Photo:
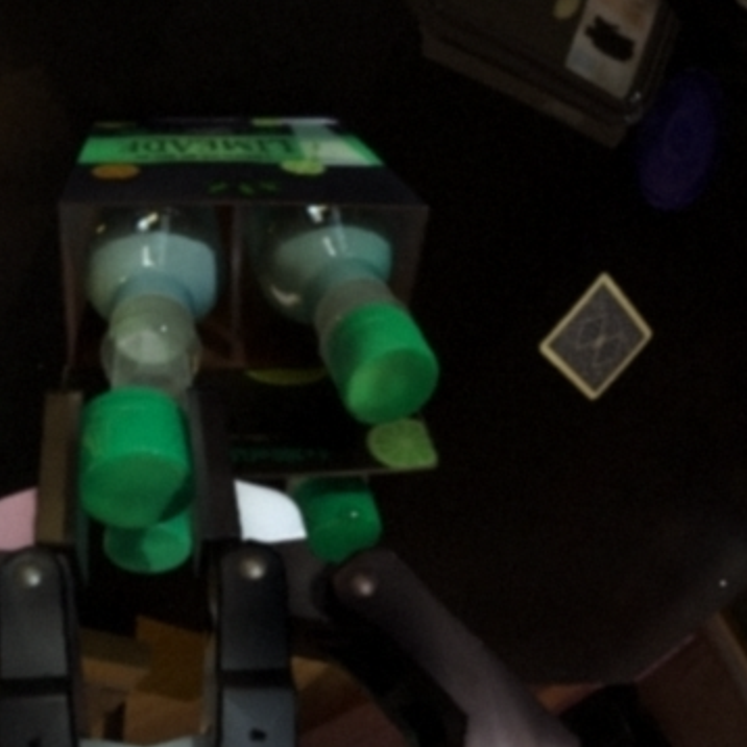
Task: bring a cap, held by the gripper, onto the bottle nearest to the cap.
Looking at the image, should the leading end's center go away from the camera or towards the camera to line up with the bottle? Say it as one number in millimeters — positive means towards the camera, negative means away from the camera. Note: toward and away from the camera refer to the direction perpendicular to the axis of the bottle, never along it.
-0.2
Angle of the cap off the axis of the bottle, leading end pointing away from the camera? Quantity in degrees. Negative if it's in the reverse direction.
0
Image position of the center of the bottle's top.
(149, 401)
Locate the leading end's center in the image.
(131, 429)
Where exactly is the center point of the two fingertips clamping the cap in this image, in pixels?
(132, 414)
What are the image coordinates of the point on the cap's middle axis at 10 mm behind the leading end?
(133, 460)
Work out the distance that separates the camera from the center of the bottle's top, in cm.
15.0 cm
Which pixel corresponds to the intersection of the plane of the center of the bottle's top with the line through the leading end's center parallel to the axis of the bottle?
(133, 400)
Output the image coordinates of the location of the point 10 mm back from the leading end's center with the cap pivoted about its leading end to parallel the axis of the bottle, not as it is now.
(129, 459)
